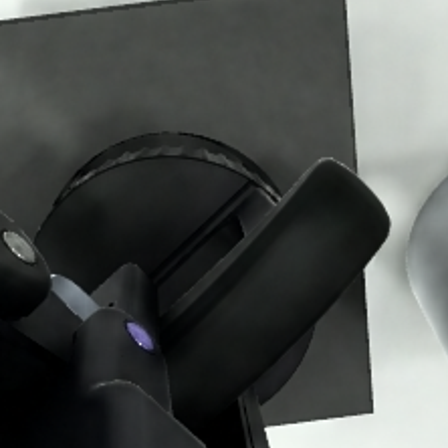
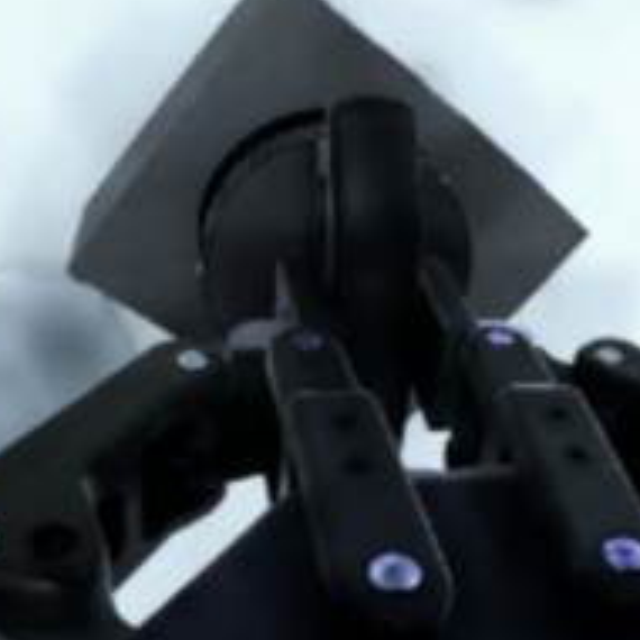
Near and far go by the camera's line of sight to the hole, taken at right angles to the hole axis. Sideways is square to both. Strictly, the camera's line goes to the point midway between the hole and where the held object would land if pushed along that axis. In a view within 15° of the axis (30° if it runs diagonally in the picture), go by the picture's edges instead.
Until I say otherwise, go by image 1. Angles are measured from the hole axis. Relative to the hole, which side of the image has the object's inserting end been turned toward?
Right
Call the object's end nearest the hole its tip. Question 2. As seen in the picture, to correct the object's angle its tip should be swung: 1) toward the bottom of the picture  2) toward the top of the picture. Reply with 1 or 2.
1
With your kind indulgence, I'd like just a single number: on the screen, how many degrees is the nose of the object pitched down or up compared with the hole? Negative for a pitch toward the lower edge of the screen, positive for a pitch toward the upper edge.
+7°
